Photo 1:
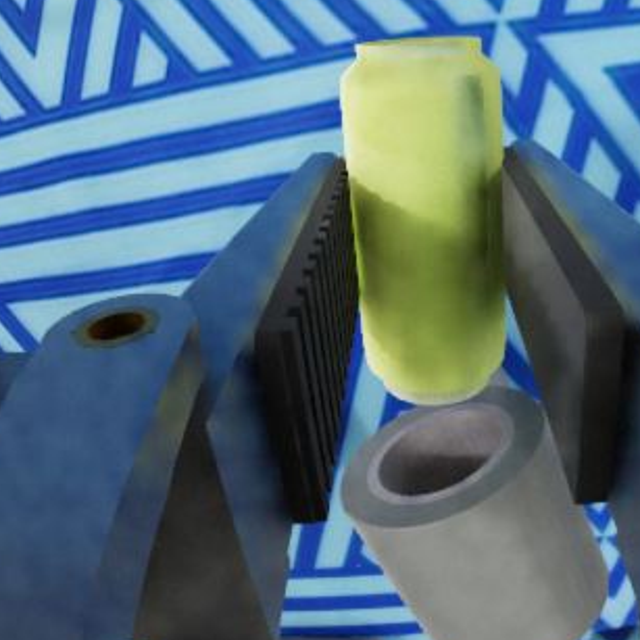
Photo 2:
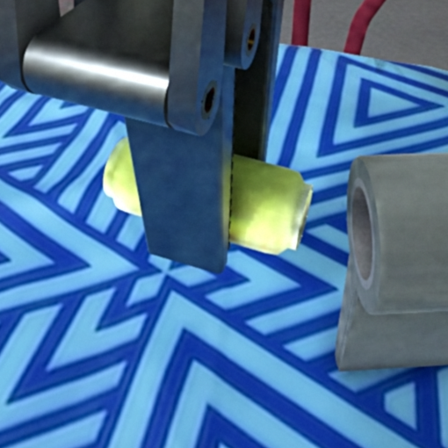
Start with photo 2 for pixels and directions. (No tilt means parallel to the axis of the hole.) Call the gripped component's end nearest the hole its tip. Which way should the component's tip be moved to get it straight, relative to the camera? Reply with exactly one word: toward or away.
away
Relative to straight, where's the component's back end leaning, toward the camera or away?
It's leaning away from the camera.
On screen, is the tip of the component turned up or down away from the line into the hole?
down
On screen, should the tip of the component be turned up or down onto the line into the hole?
up
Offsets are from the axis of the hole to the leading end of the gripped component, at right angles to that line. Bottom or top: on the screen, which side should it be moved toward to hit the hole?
bottom
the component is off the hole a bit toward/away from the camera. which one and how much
away, 3.4 mm
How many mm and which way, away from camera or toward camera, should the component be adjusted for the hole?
3.4 mm toward the camera.
